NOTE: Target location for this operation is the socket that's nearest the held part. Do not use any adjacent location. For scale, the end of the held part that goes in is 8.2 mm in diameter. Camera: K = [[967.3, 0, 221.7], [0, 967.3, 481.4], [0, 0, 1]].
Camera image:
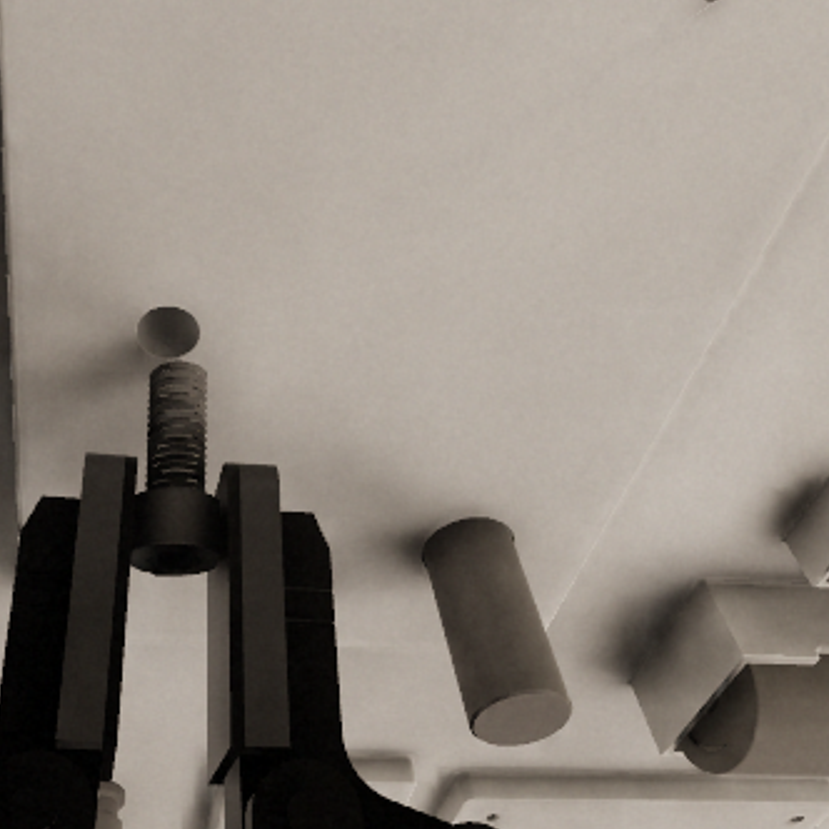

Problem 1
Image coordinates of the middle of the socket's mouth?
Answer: (167, 333)
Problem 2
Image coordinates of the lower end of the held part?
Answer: (178, 374)
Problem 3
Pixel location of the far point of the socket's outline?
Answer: (168, 358)
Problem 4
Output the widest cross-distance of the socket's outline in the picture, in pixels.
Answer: 62 px
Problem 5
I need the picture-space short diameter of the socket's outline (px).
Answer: 50 px
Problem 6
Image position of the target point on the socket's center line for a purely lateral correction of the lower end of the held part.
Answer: (168, 357)
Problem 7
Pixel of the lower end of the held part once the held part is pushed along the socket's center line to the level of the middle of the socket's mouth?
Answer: (177, 350)
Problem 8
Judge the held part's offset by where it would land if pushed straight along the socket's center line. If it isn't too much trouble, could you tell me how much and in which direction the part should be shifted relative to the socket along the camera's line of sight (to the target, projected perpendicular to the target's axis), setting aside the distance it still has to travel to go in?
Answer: 3 mm toward the camera
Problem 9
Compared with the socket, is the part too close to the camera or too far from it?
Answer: Too far
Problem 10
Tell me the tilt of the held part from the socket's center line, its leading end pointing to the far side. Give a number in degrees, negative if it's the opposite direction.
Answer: -21
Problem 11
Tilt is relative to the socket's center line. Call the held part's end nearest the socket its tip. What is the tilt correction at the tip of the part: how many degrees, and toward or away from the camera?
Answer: 21° away from the camera
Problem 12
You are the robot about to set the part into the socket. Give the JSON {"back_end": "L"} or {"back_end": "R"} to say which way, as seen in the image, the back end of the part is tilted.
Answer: {"back_end": "L"}
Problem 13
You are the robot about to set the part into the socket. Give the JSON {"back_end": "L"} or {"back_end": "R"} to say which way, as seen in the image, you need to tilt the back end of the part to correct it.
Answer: {"back_end": "R"}
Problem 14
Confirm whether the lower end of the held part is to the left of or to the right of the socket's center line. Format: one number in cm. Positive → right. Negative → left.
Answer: +0.1
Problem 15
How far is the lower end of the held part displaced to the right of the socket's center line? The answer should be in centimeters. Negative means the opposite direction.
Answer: +0.1
